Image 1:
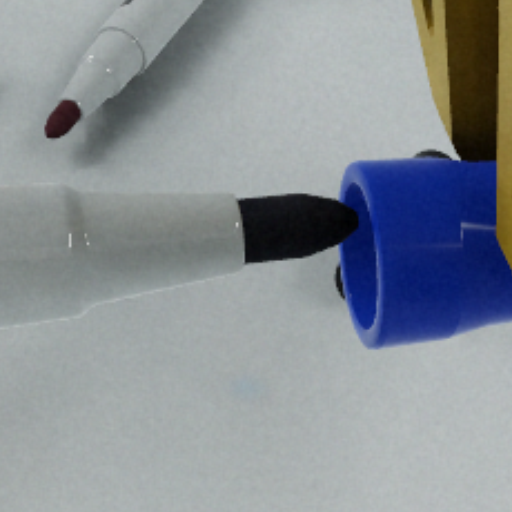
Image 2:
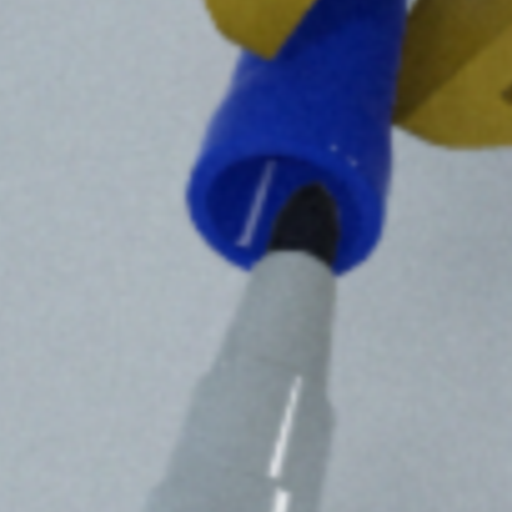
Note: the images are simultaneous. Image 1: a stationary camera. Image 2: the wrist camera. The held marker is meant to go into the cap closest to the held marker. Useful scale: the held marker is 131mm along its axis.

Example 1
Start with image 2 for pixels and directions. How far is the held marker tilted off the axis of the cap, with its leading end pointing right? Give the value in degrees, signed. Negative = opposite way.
0

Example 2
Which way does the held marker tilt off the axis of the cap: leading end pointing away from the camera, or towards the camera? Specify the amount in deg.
1° towards

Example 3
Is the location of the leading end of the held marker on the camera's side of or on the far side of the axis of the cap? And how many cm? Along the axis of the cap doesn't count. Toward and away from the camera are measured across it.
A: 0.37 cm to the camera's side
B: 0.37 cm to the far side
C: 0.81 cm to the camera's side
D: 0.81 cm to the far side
A

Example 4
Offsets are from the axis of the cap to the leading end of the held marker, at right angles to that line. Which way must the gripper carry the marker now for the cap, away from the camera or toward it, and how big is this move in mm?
Away from the camera, 3.7 mm.
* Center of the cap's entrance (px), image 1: (357, 256)
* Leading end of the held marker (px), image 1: (357, 219)
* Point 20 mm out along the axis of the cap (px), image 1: (82, 284)
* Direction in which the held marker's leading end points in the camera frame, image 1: [0.97, -0.13, 0.20]
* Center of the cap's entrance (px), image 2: (283, 214)
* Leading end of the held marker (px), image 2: (317, 187)
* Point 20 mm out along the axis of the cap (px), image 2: (230, 432)
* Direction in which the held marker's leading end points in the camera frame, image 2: [0.12, -0.74, 0.66]
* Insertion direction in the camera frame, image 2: [0.11, -0.73, 0.68]
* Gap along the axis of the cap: 0.05 cm
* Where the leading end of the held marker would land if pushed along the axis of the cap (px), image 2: (318, 182)
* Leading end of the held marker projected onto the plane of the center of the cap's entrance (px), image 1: (364, 218)

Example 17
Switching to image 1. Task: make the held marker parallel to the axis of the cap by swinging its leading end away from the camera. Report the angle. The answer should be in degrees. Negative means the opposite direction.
+1
